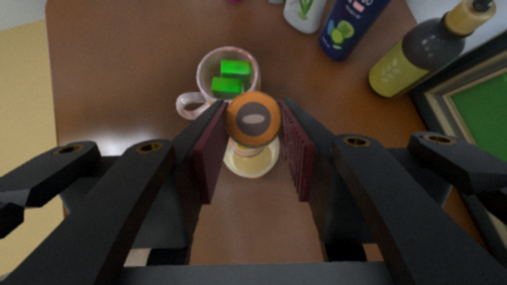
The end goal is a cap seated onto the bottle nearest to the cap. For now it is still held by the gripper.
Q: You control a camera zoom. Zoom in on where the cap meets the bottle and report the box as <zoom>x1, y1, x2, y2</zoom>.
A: <zoom>200, 60, 310, 170</zoom>
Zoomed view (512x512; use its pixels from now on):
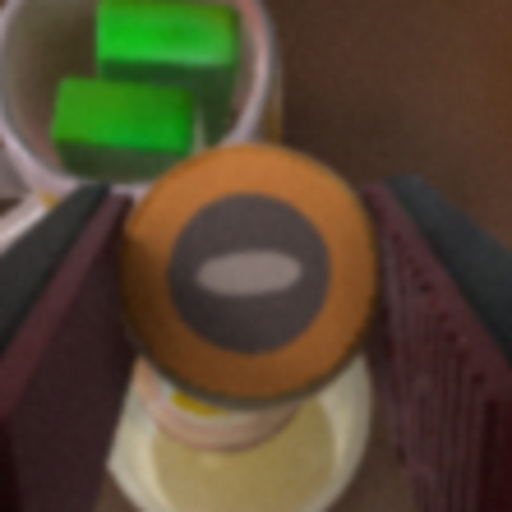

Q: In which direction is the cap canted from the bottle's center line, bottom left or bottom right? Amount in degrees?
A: 1° left

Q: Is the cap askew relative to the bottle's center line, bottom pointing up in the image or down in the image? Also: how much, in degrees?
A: 7° up

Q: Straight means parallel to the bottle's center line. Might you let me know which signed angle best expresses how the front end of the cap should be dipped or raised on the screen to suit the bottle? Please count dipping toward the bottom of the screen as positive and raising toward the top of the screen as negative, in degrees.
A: +7°

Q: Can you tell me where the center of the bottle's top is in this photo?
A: (220,358)

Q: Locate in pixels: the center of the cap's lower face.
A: (250,292)

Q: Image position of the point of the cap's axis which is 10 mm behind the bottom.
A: (249,278)

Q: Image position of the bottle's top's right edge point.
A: (309,357)

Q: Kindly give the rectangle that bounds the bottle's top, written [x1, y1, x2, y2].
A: [133, 274, 308, 445]

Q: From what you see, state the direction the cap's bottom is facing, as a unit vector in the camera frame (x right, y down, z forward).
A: [0.01, 0.06, 1.00]

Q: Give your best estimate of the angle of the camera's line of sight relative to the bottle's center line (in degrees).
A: 13

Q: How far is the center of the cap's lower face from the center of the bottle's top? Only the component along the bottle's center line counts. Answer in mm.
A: Unclear from nearly end-on: probably 40 to 58 mm. A side view would help.

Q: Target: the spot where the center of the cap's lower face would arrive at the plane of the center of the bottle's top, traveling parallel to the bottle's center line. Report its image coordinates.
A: (256,372)

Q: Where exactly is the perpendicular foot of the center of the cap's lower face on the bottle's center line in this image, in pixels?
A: (199,273)

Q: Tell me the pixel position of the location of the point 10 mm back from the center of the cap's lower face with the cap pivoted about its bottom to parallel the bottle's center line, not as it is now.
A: (248,268)

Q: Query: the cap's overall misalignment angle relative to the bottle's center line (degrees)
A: 7
